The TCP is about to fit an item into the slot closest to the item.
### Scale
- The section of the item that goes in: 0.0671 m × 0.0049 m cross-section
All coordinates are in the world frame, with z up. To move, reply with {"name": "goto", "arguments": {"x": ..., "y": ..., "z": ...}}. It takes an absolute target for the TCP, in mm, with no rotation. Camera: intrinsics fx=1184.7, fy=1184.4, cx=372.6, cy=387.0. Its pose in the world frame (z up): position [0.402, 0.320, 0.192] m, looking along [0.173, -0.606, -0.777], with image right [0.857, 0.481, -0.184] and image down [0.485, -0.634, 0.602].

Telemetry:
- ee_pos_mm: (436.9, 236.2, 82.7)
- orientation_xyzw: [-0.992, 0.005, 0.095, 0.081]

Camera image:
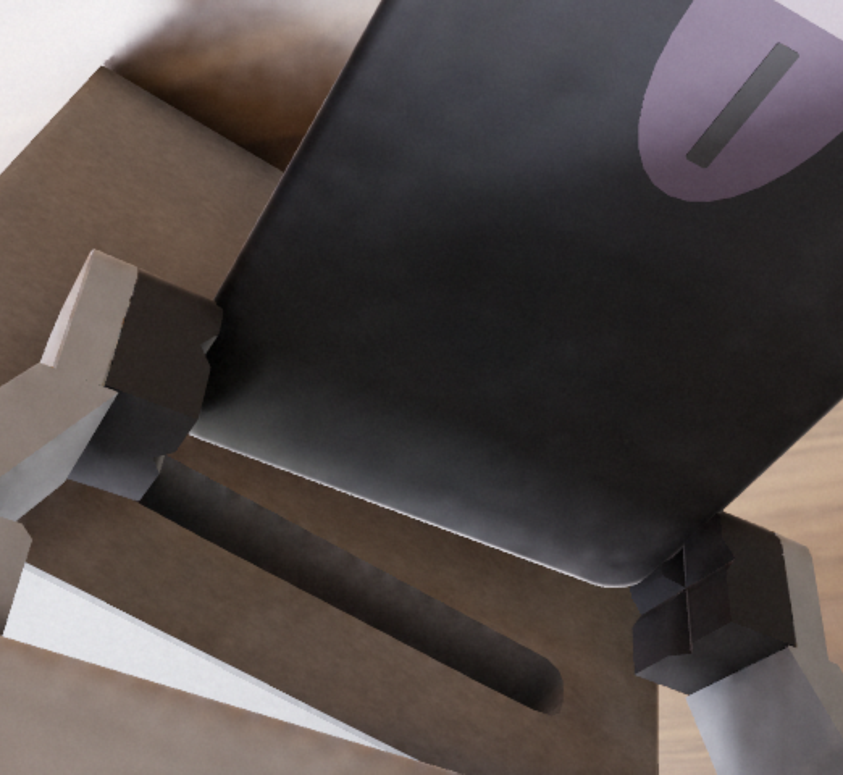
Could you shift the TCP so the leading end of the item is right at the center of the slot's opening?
{"name": "goto", "arguments": {"x": 437.4, "y": 216.7, "z": 79.9}}
